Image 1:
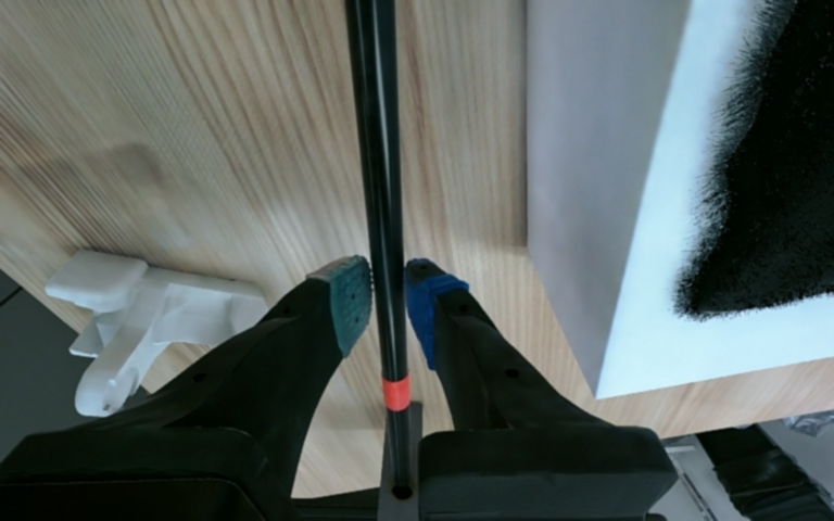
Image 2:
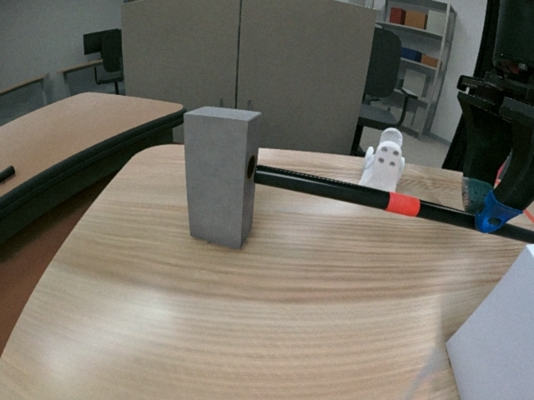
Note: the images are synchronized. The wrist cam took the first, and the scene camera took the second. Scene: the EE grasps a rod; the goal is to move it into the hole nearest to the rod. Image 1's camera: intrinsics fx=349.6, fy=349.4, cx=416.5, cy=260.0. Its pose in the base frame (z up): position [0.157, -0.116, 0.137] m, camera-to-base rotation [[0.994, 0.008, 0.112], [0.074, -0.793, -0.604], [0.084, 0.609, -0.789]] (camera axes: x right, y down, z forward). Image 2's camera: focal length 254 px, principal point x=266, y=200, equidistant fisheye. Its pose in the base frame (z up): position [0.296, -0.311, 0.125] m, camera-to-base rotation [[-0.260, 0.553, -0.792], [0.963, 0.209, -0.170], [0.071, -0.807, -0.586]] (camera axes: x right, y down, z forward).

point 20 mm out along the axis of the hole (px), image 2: x=285, y=173
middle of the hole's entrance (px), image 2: x=251, y=167
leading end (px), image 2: x=255, y=173
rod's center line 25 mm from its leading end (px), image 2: x=297, y=182
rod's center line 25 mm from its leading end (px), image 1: x=401, y=456
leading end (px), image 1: x=402, y=477
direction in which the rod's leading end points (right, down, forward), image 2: [-0.98, -0.20, 0.08]
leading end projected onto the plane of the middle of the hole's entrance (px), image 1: x=402, y=478

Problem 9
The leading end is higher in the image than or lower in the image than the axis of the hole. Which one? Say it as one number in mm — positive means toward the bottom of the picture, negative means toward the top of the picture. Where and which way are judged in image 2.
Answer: 3.3

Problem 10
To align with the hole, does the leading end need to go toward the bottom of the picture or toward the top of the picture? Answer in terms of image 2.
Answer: up
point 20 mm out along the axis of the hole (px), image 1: x=404, y=471
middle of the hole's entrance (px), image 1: x=402, y=485

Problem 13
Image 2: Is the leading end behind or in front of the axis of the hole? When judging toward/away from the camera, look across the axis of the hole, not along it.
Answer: behind

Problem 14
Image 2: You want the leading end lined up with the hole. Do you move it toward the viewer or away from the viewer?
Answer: toward
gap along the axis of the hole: 2.4 mm
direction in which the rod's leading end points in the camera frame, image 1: [0.01, 0.82, 0.57]
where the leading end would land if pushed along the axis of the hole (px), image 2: x=251, y=172
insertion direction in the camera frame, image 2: [-0.96, -0.21, 0.17]

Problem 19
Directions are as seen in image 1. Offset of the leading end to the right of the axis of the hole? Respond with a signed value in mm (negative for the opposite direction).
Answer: -0.8
